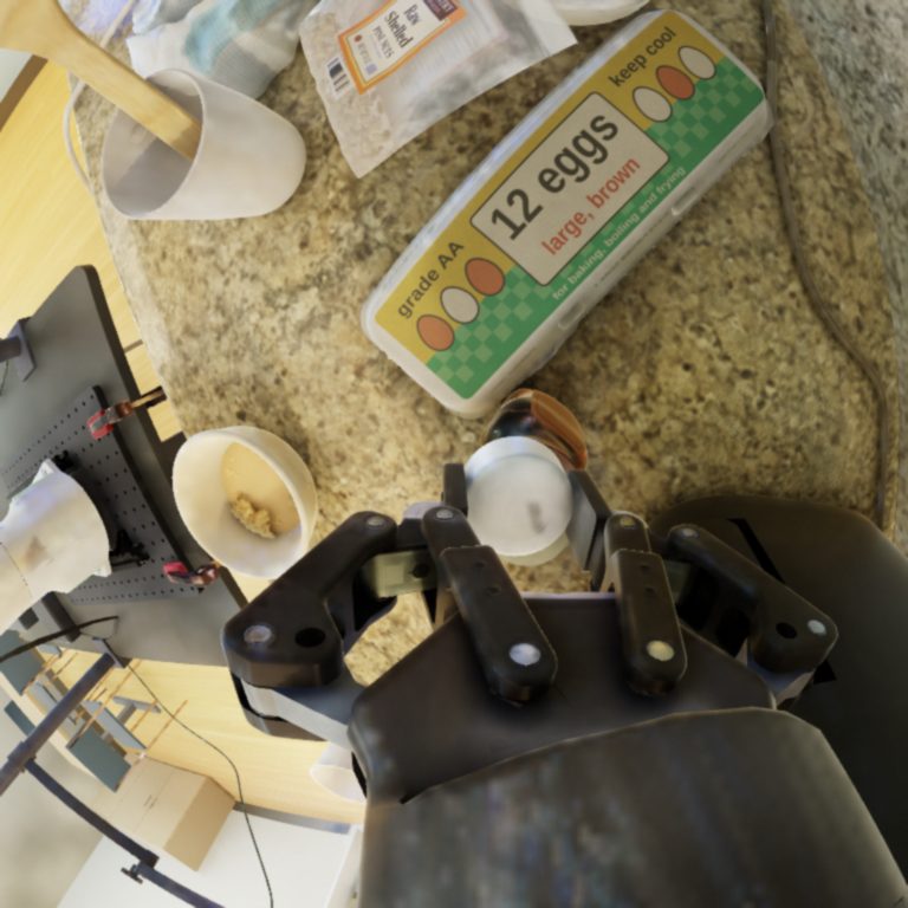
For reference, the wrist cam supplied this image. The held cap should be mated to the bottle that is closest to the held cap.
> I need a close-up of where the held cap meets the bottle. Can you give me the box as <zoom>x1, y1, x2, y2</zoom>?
<zoom>200, 310, 550, 660</zoom>
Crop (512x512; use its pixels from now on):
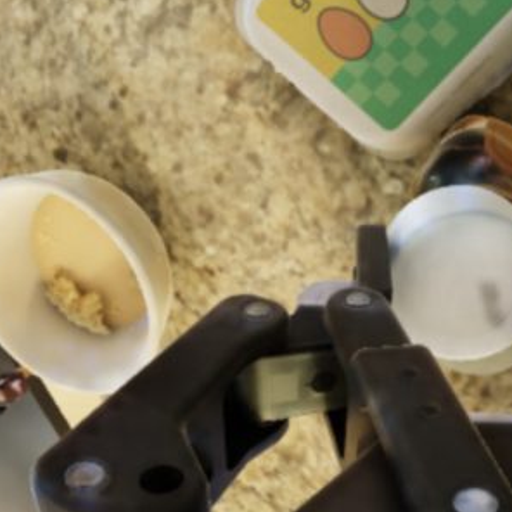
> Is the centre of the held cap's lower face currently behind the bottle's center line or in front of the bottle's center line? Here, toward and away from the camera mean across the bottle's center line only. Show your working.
Leading end at x=458, y=260, bottle at x=477, y=325
Gap along the axis ≈ 6.3 mm
Pushed straight on, it lands at x=460, y=250
Its miss has a component of 72.3 px toward the viewer
Scale that way ≈ 3.14 px/mm
Offset = 72.3 / 3.14 = 23.0 mm
Final answer: In front
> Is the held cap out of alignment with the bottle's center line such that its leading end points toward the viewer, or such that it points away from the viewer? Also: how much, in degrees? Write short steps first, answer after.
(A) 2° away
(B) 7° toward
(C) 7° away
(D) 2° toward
Leading end at x=458, y=260
10 mm back along its center line: x=462, y=275
If it were straight, that would be at x=455, y=278
The difference has a component of 4.1 px toward the viewer
At about 3.54 px/mm, that's 4.1 / 3.54 = 1.2 mm
Its rear end leans asin(1.2 / 10) = 7° that way, so its leading end points away from the viewer
Final answer: C
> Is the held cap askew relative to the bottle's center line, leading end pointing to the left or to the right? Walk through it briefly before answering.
Leading end at x=458, y=260
10 mm back along its center line: x=462, y=275
If it were straight, that would be at x=455, y=278
The difference has a component of 7.3 px to the right
At about 4.02 px/mm, that's 7.3 / 4.02 = 1.8 mm
Its rear end leans asin(1.8 / 10) = 10° that way, so its leading end points to the left
Final answer: Left
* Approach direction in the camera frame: [0.19, -0.39, 0.90]
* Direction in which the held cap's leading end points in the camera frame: [0.00, -0.29, 0.96]
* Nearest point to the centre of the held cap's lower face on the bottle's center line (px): x=476, y=337
